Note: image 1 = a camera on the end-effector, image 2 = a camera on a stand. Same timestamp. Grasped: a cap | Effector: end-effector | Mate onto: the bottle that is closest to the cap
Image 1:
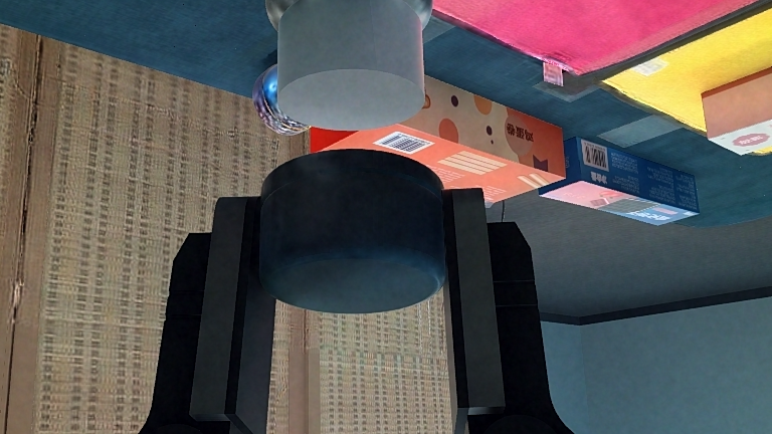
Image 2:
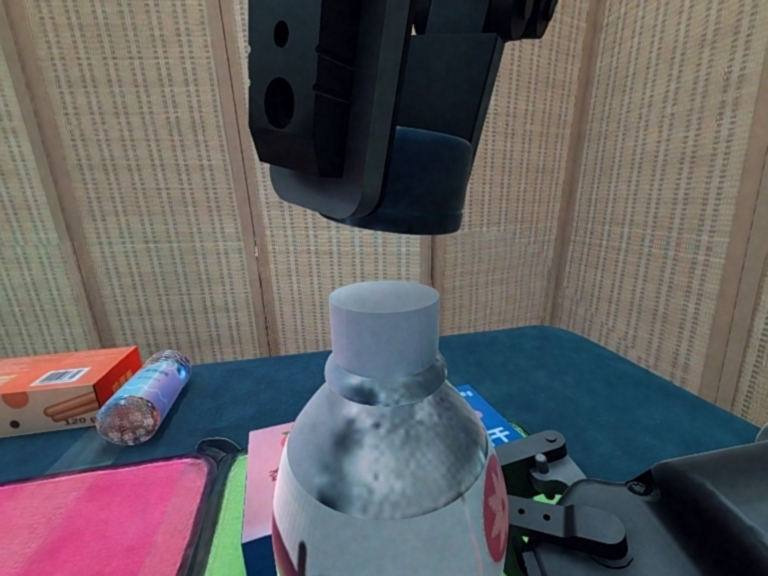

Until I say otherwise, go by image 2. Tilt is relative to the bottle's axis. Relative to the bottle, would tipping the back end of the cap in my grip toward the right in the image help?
No
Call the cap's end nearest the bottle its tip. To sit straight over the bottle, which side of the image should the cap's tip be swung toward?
Right
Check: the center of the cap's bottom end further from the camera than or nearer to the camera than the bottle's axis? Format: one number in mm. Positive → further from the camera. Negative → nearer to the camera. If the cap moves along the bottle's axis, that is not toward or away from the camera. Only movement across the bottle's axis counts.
-1.2
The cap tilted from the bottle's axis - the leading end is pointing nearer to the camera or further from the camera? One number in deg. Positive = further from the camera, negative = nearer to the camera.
+5
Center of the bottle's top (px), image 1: (351, 103)
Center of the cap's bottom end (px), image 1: (353, 192)
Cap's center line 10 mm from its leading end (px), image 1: (353, 245)
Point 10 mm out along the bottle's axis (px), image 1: (352, 154)
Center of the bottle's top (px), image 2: (384, 293)
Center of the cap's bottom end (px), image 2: (389, 220)
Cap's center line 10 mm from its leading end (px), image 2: (394, 173)
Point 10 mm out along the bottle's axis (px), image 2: (383, 253)
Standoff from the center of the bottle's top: 17.8 mm
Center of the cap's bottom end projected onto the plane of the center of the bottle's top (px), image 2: (389, 294)
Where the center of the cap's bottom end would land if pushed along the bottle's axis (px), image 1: (351, 99)
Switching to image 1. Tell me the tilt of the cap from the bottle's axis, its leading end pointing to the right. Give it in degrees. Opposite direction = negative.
+1
